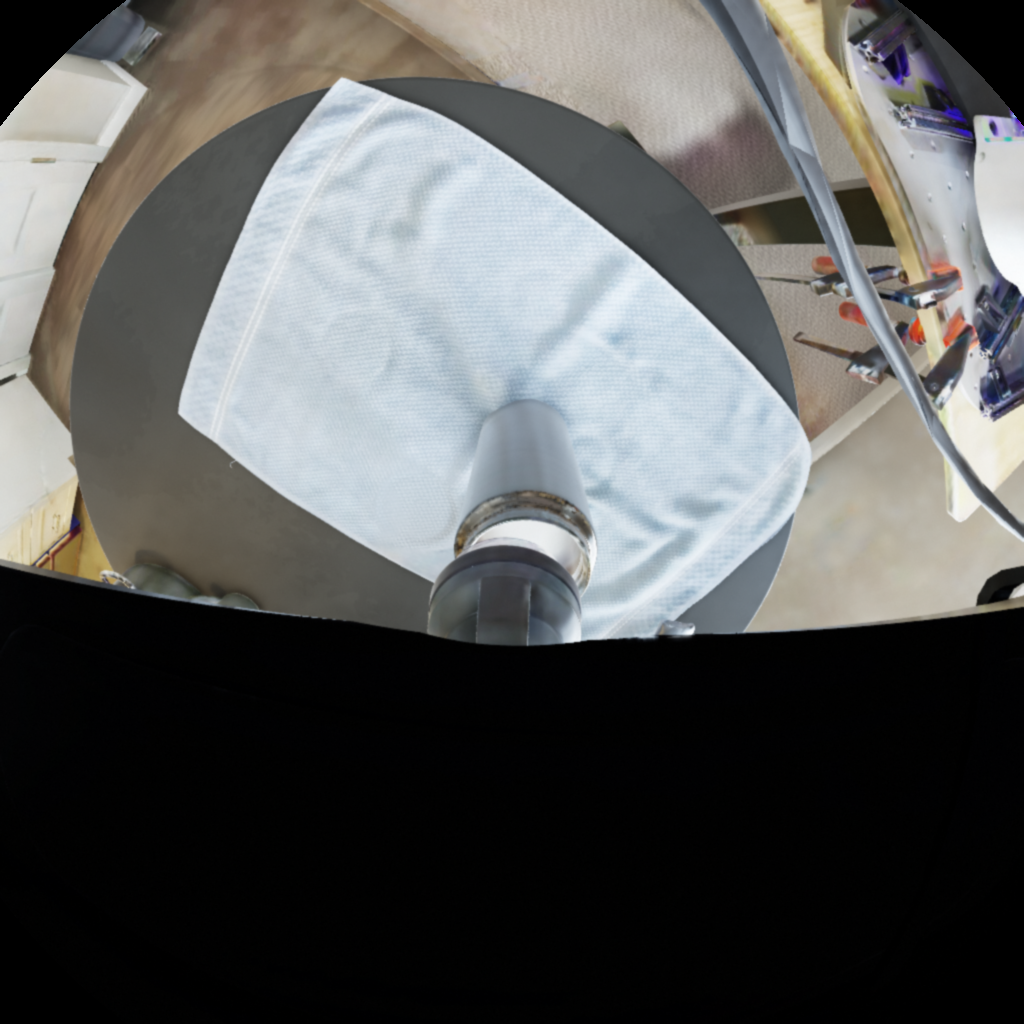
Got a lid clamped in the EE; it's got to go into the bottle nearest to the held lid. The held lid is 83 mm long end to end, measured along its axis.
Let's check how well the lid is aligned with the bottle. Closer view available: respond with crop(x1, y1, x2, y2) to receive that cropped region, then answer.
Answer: crop(340, 460, 670, 790)
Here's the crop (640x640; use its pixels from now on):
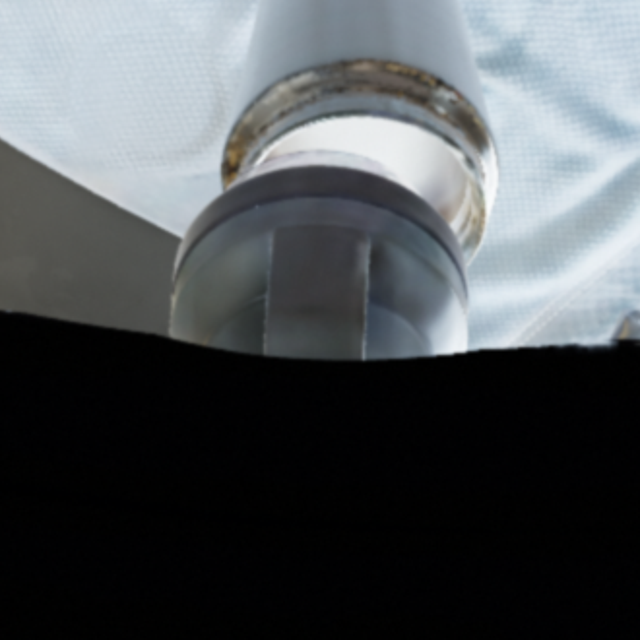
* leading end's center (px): [322, 251]
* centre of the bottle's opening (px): [360, 222]
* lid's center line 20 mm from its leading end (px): [320, 294]
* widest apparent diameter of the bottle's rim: 242 px
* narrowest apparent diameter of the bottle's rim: 189 px
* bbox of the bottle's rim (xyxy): [240, 119, 482, 308]
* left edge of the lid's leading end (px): [206, 248]
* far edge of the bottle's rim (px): [357, 310]
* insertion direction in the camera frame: [0.02, -0.50, 0.86]
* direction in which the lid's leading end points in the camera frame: [0.02, -0.43, 0.90]
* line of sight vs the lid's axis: 36°
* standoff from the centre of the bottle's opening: 4.7 mm
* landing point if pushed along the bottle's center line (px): [322, 241]
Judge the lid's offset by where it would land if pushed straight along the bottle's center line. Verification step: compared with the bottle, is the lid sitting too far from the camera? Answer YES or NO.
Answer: YES
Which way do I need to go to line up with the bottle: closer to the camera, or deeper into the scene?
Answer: Closer to the camera.
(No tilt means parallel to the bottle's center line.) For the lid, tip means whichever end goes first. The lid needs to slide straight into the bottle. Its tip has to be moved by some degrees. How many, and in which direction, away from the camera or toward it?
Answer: 5 degrees, toward the camera.
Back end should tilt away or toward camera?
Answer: away
